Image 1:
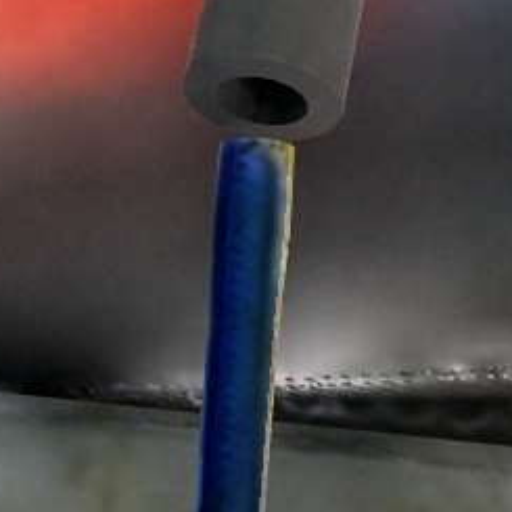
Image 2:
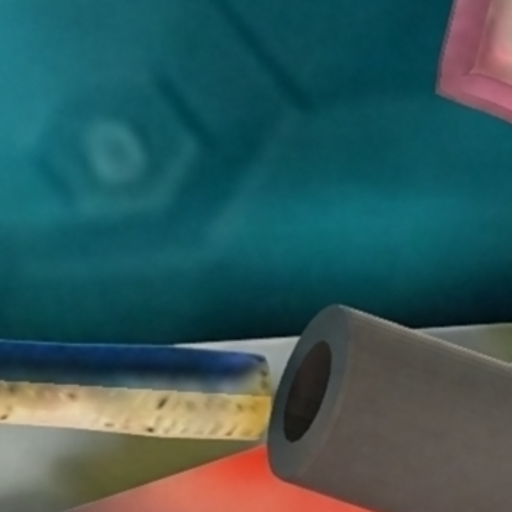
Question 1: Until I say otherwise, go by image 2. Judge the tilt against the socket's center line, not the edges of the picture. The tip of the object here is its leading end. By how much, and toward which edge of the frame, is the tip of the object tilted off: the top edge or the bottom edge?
15° toward the top edge

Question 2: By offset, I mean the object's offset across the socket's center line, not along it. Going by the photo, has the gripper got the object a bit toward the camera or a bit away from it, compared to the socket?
A bit away from the camera, 1 mm.

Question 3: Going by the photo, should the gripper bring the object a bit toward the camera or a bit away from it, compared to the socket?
A bit toward the camera, 1 mm.

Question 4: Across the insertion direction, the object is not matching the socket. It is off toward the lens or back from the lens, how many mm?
Back from the lens, 1 mm.

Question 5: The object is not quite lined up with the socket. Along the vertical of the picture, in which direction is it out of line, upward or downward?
Downward

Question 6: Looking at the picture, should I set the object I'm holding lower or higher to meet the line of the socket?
higher

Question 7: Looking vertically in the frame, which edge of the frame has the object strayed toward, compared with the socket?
The bottom edge
